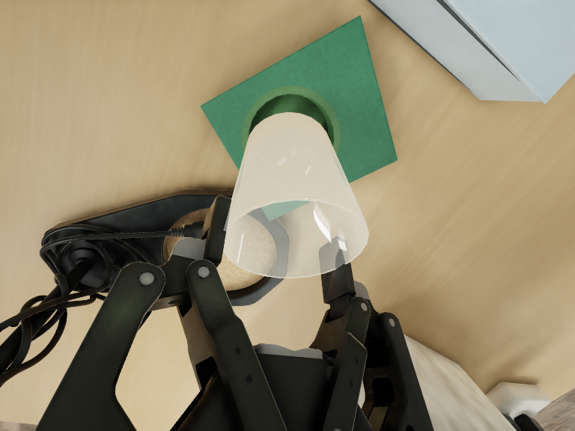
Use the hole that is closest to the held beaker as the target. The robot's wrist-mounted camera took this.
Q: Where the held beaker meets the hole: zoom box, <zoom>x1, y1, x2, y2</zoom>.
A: <zoom>130, 30, 410, 310</zoom>
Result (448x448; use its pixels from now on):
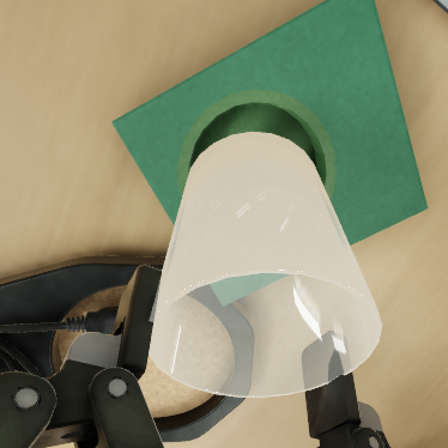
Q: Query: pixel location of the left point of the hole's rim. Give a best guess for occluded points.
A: (187, 180)
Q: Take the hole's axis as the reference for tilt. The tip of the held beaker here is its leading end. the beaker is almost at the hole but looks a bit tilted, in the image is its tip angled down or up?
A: its tip is angled up.
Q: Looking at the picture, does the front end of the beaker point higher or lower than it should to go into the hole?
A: higher
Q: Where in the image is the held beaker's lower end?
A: (252, 195)
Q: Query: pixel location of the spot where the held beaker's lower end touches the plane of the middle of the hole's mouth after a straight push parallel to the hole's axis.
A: (250, 190)
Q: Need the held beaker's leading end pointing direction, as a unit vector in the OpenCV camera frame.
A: [-0.04, -0.77, 0.63]
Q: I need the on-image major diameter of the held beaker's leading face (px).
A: 135
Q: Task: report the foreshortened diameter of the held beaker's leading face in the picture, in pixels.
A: 113
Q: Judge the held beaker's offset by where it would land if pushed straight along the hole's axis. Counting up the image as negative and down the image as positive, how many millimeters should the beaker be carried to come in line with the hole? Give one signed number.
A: -5 mm
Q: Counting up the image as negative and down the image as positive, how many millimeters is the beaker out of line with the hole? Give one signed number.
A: +5 mm
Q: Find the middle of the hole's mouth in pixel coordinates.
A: (258, 179)
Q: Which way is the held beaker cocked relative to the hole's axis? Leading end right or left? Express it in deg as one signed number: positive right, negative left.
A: 3
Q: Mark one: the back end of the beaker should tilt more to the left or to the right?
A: right
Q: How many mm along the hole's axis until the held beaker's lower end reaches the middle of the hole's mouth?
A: Hard to tell from nearly end-on: probably 9 to 29 mm. A look from the side would settle it.
